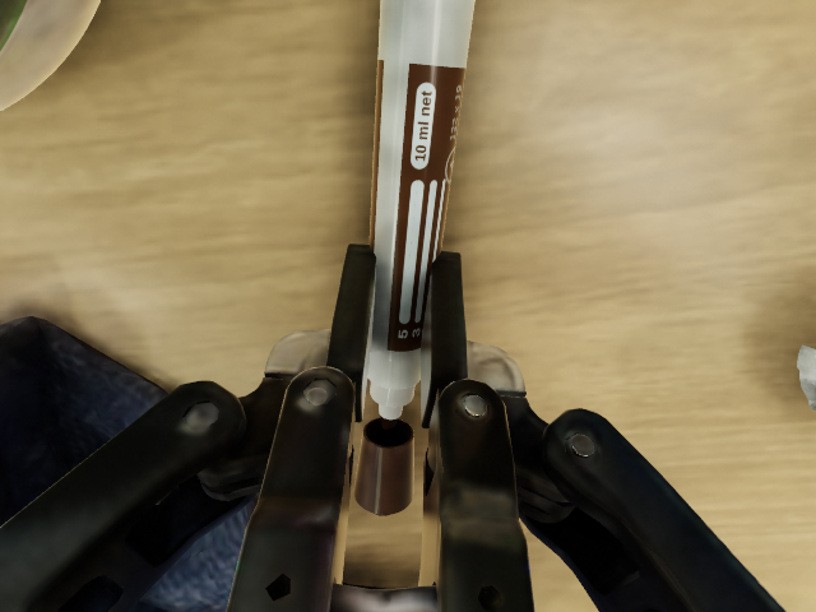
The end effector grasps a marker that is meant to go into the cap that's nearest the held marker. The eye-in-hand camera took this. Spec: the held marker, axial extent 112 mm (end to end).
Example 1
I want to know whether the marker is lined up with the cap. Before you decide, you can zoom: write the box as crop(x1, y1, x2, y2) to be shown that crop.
crop(310, 320, 480, 490)
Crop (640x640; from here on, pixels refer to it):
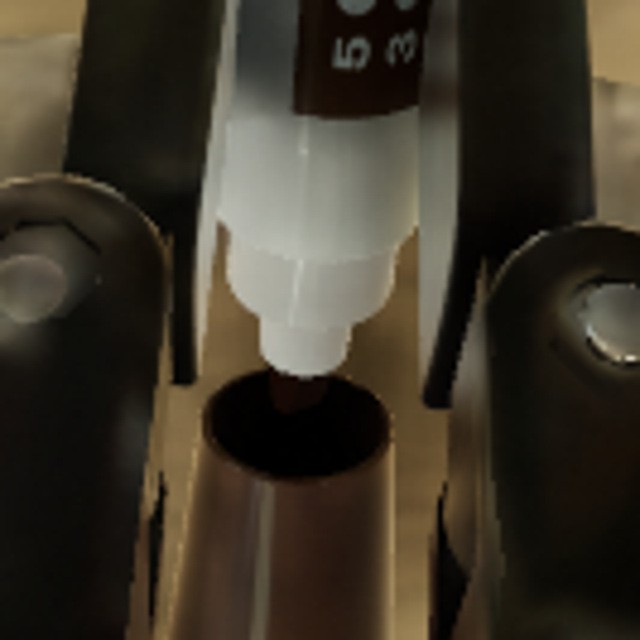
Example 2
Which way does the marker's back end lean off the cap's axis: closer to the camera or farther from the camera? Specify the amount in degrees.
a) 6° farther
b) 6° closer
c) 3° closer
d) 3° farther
b
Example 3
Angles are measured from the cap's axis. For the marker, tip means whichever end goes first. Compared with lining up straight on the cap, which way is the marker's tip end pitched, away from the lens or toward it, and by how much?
Away from the lens, 6°
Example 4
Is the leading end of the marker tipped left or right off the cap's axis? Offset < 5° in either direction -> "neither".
neither
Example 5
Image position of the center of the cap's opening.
[297, 421]
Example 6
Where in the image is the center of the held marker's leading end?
[301, 410]
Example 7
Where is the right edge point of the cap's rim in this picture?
[385, 428]
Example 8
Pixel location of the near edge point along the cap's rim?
[292, 478]
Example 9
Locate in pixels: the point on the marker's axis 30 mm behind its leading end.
[331, 86]
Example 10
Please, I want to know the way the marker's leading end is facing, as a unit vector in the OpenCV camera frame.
[-0.09, 0.88, 0.46]
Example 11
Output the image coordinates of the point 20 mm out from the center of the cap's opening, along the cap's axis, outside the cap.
[315, 200]
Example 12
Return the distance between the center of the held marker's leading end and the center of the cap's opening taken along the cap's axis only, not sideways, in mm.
1.4 mm
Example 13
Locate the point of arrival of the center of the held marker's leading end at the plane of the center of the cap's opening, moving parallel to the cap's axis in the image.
[300, 424]
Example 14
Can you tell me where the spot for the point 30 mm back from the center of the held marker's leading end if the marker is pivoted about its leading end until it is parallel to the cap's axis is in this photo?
[330, 66]
